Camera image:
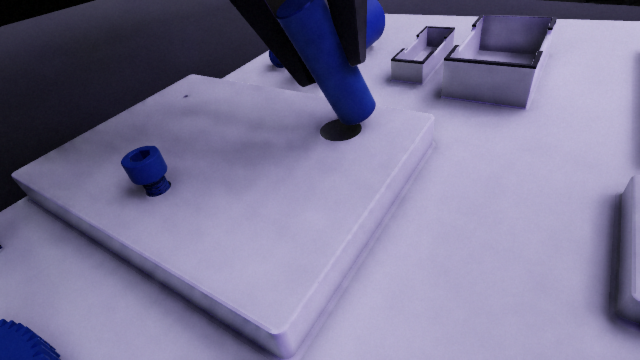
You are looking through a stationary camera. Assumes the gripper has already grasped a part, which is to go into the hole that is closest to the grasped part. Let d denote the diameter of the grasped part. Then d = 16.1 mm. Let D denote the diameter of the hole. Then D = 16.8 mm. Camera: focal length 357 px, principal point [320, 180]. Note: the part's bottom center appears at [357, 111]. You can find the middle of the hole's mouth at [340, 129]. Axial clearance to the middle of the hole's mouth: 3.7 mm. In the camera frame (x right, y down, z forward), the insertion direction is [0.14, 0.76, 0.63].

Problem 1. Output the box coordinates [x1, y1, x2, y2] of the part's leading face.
[339, 97, 376, 126]
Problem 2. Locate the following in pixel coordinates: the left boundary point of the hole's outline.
[319, 131]
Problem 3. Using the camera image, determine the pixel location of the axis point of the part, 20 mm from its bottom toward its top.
[336, 73]
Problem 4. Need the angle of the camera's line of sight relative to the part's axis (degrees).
54°
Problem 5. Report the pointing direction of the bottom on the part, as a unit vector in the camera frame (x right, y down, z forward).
[0.47, 0.59, 0.66]
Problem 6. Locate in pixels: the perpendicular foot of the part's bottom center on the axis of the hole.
[339, 121]
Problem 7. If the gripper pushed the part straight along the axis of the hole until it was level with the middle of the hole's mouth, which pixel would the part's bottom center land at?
[358, 119]
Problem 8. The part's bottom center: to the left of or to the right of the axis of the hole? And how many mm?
right, 7.6 mm
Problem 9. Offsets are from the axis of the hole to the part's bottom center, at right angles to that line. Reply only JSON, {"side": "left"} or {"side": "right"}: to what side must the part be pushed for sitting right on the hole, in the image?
{"side": "left"}
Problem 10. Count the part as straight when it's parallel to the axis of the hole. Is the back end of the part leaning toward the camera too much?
Yes
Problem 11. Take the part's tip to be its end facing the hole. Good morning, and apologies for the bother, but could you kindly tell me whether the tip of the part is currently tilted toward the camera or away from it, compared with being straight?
Away
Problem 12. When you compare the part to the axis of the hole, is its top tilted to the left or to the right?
left
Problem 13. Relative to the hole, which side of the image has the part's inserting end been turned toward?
Right
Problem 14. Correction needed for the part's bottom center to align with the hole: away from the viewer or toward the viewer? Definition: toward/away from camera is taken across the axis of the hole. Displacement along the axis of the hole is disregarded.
toward
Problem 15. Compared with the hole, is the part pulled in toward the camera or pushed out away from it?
Pushed out
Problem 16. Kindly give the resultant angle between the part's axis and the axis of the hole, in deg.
22°
